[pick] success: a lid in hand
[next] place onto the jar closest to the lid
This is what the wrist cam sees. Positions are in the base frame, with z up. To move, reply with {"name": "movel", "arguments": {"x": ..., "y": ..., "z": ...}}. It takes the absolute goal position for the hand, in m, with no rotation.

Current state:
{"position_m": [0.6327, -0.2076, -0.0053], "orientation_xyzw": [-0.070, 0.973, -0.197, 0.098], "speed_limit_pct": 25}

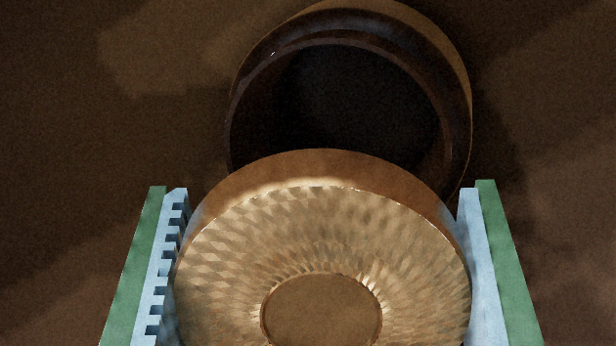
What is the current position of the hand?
[0.6327, -0.2076, -0.0053]
